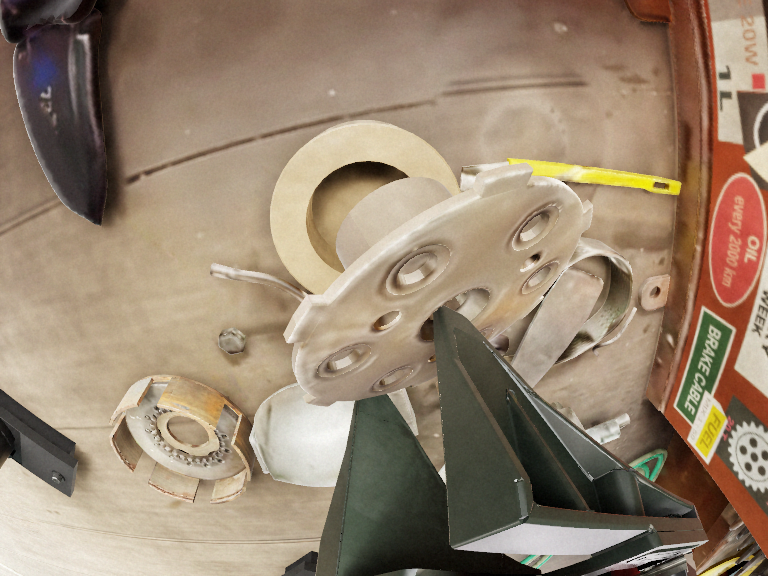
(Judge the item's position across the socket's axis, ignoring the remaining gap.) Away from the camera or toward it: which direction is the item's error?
Toward the camera.
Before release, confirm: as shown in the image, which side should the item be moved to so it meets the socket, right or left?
Left
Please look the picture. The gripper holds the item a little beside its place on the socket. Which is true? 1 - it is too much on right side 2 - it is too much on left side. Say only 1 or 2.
1
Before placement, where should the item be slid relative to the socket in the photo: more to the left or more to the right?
It should be slid more to the left.
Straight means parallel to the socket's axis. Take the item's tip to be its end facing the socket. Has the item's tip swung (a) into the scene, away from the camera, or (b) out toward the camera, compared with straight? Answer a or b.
b
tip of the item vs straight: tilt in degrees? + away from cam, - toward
-34°
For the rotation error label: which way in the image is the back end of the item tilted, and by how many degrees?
Right, 17°
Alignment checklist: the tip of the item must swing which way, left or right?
right
